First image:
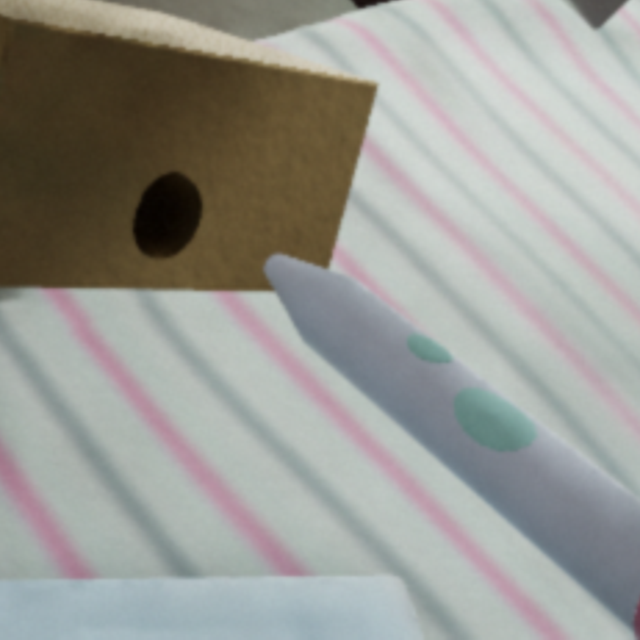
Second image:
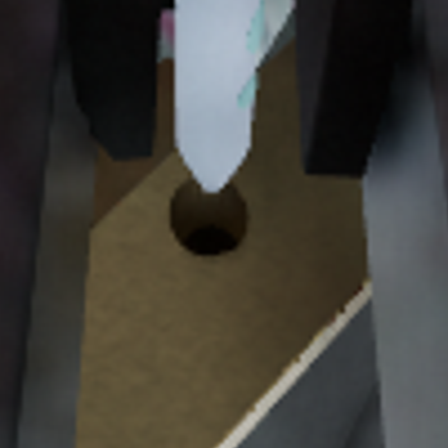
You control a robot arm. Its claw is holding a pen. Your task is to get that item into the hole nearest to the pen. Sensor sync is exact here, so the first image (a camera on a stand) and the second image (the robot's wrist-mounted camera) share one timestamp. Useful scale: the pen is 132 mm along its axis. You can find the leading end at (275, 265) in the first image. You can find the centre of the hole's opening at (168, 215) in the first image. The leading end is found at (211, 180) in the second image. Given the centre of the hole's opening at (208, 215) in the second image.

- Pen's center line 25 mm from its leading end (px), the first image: (404, 372)
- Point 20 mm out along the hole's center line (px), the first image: (276, 267)
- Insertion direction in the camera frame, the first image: [-0.65, -0.29, 0.71]
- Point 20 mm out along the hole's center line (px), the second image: (206, 182)
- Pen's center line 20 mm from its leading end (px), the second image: (214, 105)
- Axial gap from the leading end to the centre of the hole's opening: 0.020 m
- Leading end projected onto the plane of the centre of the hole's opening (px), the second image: (213, 214)
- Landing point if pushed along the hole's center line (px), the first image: (165, 213)
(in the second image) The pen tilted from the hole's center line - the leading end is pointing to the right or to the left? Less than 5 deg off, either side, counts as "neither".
neither
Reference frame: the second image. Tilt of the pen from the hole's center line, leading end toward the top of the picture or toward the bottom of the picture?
Down
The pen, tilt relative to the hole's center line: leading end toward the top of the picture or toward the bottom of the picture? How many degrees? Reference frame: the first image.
Up, 10 deg
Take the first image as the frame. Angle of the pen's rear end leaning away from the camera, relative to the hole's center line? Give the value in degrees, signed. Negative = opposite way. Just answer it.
-7
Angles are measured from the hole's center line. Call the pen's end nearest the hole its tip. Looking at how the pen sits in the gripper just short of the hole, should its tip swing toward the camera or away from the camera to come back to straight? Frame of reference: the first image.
Its tip should swing 7° toward the camera.
